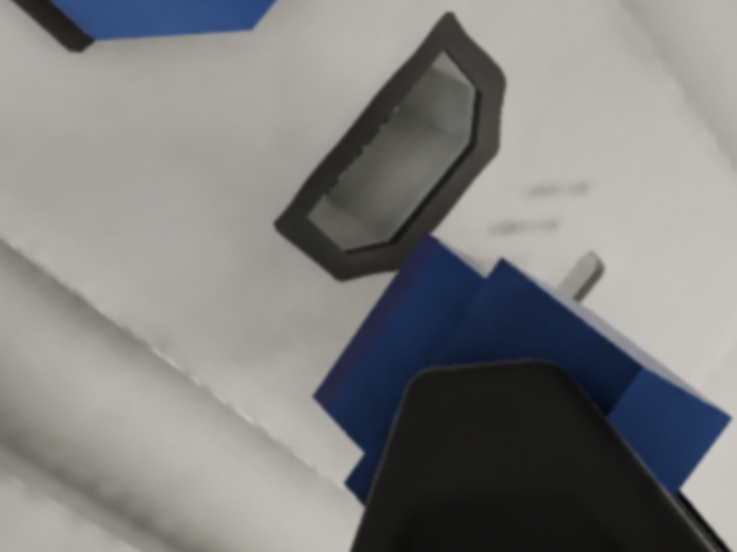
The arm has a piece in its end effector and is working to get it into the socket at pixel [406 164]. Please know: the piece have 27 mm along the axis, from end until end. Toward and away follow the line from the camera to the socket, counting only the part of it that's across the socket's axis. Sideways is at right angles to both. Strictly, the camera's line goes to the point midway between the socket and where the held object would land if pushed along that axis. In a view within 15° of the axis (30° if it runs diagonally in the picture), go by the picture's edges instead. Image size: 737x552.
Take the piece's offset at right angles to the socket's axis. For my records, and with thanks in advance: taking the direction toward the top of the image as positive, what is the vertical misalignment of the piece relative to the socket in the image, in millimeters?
-12 mm

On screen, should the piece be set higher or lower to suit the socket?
higher

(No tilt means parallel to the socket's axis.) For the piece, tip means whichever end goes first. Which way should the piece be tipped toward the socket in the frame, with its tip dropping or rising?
dropping

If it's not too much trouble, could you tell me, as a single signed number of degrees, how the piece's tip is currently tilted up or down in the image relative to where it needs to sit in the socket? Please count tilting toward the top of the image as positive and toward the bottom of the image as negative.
+4°
